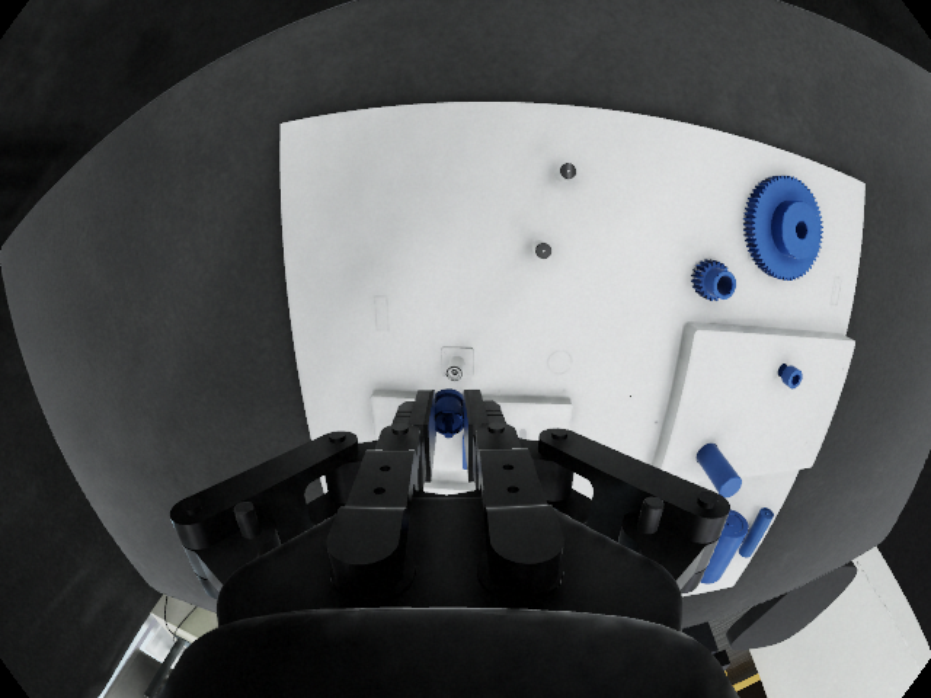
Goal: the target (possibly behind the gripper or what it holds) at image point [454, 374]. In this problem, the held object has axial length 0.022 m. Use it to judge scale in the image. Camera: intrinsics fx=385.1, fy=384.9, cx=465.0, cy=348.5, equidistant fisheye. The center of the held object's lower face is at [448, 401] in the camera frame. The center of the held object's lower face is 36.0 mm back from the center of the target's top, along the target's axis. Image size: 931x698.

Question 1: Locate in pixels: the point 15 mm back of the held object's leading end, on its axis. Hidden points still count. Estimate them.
[448, 423]
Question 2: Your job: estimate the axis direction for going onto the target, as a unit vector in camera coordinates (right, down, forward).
[0.08, -0.34, 0.94]
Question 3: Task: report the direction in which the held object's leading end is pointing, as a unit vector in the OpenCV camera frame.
[-0.03, -0.47, 0.88]
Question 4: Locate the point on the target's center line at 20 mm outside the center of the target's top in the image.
[449, 391]
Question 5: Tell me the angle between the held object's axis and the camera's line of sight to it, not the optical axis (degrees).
36
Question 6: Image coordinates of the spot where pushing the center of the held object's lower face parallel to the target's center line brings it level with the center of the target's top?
[457, 369]
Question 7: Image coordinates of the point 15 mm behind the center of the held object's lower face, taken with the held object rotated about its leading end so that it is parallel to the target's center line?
[443, 419]
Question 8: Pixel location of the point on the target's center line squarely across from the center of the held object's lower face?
[444, 407]
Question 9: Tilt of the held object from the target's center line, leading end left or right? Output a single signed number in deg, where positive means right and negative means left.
-8
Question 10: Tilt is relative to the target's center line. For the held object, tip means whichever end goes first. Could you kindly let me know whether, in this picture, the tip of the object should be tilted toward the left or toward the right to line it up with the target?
The tip should be tilted toward the right.
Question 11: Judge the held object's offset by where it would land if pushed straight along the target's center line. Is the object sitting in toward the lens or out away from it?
in
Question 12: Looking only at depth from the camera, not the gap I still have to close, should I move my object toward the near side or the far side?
Toward the far side.
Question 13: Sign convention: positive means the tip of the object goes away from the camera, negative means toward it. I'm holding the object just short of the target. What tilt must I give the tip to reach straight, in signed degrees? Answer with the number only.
6
